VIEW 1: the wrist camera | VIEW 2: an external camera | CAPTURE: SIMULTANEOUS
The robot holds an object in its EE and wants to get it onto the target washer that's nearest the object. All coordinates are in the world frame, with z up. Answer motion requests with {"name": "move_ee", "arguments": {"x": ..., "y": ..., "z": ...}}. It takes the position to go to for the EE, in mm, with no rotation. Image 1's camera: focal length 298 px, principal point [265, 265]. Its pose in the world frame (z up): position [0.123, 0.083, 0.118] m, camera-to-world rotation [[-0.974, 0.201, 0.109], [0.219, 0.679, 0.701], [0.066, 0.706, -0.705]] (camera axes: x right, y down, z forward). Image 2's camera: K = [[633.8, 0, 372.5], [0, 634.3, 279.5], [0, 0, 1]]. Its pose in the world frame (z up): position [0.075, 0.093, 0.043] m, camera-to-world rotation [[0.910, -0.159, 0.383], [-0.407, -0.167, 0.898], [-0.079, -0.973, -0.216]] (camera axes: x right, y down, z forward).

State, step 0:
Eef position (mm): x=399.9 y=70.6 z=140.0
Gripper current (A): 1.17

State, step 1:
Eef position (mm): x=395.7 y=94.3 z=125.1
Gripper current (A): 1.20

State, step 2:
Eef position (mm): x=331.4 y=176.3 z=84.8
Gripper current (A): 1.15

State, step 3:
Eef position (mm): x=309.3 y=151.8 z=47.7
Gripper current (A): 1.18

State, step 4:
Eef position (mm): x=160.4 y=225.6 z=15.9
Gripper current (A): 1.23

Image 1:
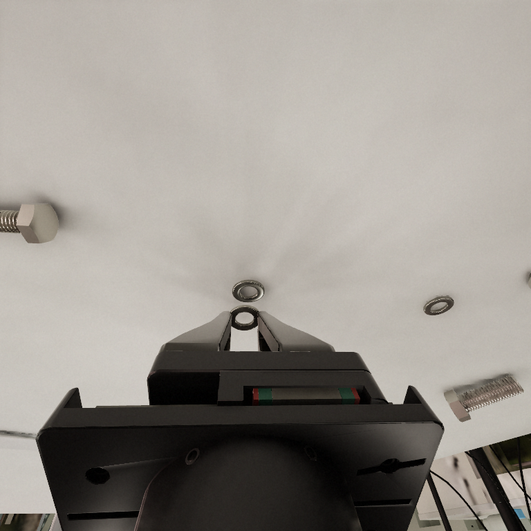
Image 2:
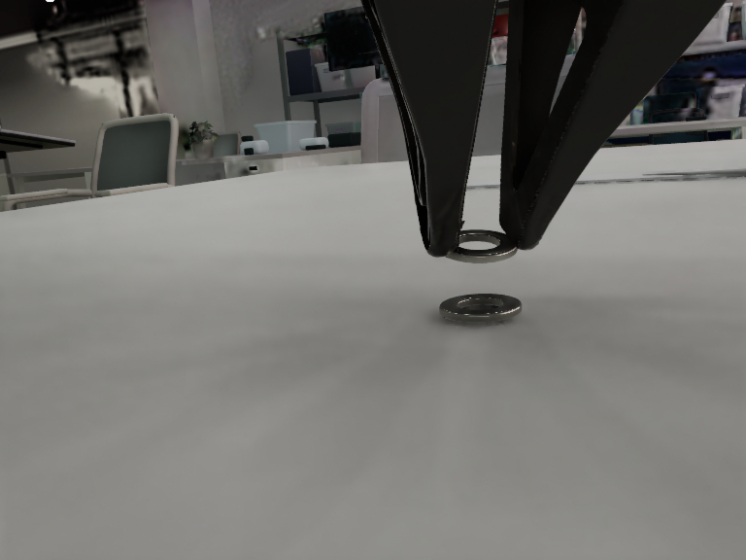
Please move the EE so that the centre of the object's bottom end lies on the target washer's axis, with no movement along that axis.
{"name": "move_ee", "arguments": {"x": 155.7, "y": 218.2, "z": 15.9}}
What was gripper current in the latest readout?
1.23 A
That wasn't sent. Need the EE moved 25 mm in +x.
{"name": "move_ee", "arguments": {"x": 185.4, "y": 225.6, "z": 15.9}}
